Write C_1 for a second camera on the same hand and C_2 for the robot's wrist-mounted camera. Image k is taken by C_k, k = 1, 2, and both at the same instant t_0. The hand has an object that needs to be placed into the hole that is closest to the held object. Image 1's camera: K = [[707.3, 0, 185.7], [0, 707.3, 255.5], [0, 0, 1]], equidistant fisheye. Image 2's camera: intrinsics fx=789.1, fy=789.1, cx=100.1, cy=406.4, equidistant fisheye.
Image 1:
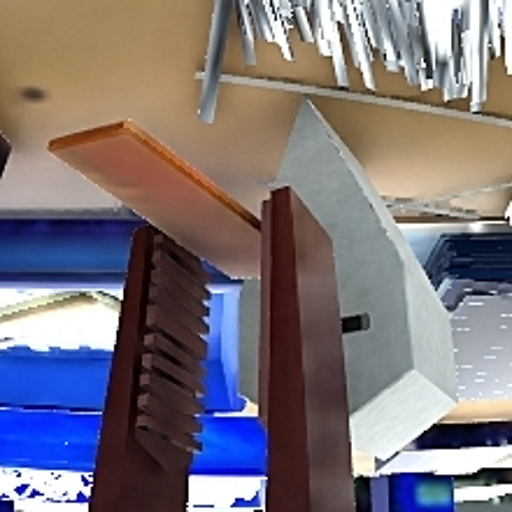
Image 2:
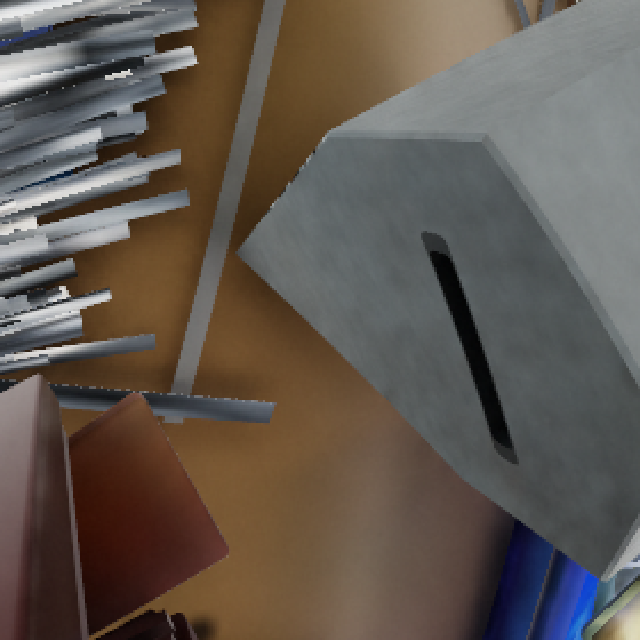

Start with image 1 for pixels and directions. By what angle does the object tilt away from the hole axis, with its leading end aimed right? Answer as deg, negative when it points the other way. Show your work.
Leading end at (275, 272)
50 mm back along its center line: (141, 174)
If it were straight, that would be at (142, 173)
The difference has a component of 1.6 px left
At about 4.94 px/mm, that's 1.6 / 4.94 = 0.3 mm
Its rear end leans asin(0.3 / 50) = 0° that way
So: 0
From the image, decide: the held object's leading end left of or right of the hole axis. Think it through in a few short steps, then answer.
Leading end at (275, 272), hole at (318, 330)
Gap along the axis ≈ 32.2 mm
Pushed straight in, it lands at (330, 313)
Its miss has a component of 13.3 px right
Scale that way ≈ 3.54 px/mm
Offset = 13.3 / 3.54 = 3.8 mm
So: Right
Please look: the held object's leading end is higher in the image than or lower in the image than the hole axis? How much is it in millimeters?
Higher, 3.8 mm
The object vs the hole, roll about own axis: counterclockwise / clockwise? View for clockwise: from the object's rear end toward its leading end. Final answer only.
Clockwise
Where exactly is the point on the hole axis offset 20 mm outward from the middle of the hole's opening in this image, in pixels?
(285, 307)
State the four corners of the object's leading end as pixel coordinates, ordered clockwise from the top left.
(233, 269), (322, 264), (320, 274), (231, 279)
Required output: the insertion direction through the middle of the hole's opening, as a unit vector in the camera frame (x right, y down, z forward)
[0.55, 0.36, 0.75]
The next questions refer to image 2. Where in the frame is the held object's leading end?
(190, 476)
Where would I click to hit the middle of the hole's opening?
(474, 355)
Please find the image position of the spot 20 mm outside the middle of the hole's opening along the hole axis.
(320, 456)
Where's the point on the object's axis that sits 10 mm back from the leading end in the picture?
(105, 528)
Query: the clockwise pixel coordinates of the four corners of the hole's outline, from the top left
(427, 249), (449, 255), (513, 452), (493, 439)
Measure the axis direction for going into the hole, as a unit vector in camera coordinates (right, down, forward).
[0.86, -0.51, -0.02]
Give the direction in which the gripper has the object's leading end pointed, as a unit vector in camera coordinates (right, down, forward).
[0.85, -0.52, -0.01]
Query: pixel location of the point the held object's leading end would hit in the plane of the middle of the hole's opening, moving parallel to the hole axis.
(444, 317)
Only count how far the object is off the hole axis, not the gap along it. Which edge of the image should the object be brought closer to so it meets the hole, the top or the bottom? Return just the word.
bottom
